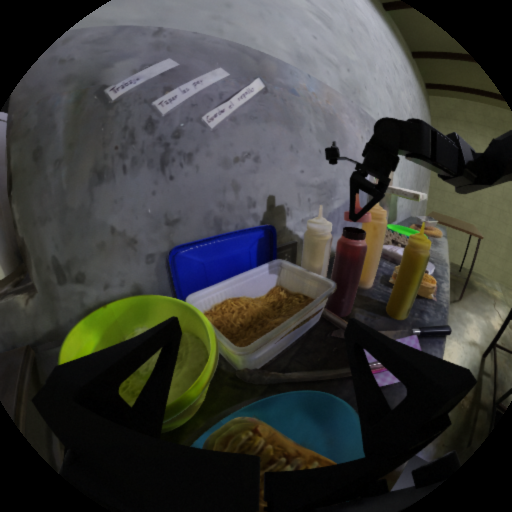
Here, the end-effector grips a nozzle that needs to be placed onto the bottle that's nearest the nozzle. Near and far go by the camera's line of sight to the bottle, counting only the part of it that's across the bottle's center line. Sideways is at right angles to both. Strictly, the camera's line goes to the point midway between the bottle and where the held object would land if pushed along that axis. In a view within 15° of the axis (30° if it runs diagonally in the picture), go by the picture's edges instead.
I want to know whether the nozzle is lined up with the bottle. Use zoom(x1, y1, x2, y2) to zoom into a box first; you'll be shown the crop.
zoom(300, 180, 400, 280)
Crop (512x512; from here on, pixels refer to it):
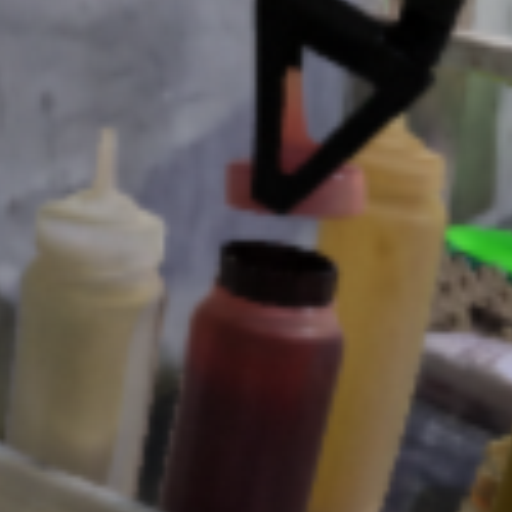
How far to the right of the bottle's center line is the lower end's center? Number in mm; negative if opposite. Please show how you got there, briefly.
Lower end at [294, 208], bottle at [278, 256]
Gap along the axis ≈ 21.4 mm
Pushed straight on, it lands at [287, 260]
Its miss has a component of 9.3 px right
Scale that way ≈ 2.45 px/mm
Offset = 9.3 / 2.45 = 3.8 mm
Answer: 3.8
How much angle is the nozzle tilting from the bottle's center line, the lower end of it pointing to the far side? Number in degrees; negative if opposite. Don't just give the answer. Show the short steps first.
If it were straight, the nozzle would be seen about 79° from end-on
It's seen about 81° from end-on
Its top leans 81 - 79 = 2° to the far side, so its lower end points to the near side
Answer: -2
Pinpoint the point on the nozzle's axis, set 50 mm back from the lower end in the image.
[295, 79]
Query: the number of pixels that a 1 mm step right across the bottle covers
2.4
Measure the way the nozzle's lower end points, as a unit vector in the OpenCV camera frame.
[0.08, 0.95, 0.31]
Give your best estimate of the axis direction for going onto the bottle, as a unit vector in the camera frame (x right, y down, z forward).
[0.00, 0.92, 0.40]
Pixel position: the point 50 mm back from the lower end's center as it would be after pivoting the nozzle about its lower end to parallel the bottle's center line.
[309, 80]
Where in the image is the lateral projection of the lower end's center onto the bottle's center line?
[285, 204]
